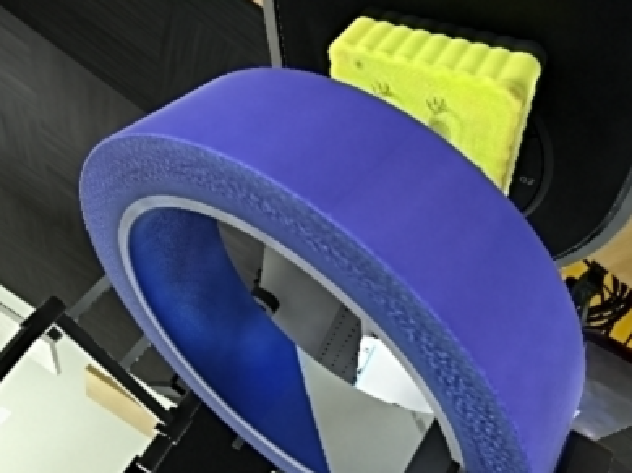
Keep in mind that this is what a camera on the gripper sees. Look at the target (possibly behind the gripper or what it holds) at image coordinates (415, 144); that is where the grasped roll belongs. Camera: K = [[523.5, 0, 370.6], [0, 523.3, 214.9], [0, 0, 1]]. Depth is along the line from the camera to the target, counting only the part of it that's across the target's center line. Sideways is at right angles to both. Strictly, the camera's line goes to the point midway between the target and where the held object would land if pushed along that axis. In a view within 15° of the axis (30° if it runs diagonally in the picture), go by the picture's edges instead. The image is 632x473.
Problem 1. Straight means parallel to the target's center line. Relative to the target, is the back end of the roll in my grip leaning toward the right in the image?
No

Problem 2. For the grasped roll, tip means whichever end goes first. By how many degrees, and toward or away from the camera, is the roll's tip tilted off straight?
2.1 degrees, away from the camera.

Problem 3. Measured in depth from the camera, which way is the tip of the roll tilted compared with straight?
Away from the camera

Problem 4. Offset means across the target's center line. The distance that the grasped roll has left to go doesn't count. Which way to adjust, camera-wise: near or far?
Near.

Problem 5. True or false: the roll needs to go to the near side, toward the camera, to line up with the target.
True

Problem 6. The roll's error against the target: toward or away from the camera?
Away

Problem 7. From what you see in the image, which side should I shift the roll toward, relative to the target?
The left
